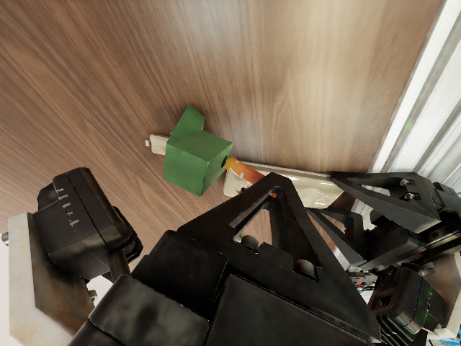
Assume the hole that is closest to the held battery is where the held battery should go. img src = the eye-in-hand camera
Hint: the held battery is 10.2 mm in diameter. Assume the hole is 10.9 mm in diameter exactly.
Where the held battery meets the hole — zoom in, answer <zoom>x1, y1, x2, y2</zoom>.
<zoom>190, 100, 290, 200</zoom>
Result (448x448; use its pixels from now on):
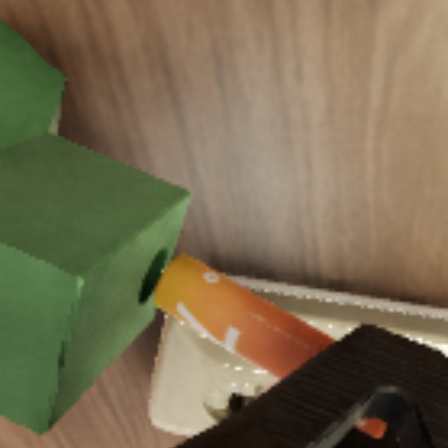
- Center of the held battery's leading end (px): (169, 279)
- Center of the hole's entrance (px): (153, 276)
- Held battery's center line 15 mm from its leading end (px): (243, 322)
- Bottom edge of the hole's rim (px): (140, 304)
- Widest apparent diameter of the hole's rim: 63 px
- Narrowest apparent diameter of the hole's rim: 14 px
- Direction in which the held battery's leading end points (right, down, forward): [-0.82, -0.49, 0.29]
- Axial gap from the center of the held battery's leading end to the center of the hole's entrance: 3.6 mm
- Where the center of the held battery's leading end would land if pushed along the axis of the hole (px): (150, 270)

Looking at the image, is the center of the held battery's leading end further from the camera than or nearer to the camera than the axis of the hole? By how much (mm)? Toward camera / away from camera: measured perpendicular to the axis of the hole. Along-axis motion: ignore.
Unclear from this view: probably between 6.0 mm nearer and 5.0 mm further. I'd look again from closer, or from another side.

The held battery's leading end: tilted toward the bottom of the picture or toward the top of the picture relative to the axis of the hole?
Up
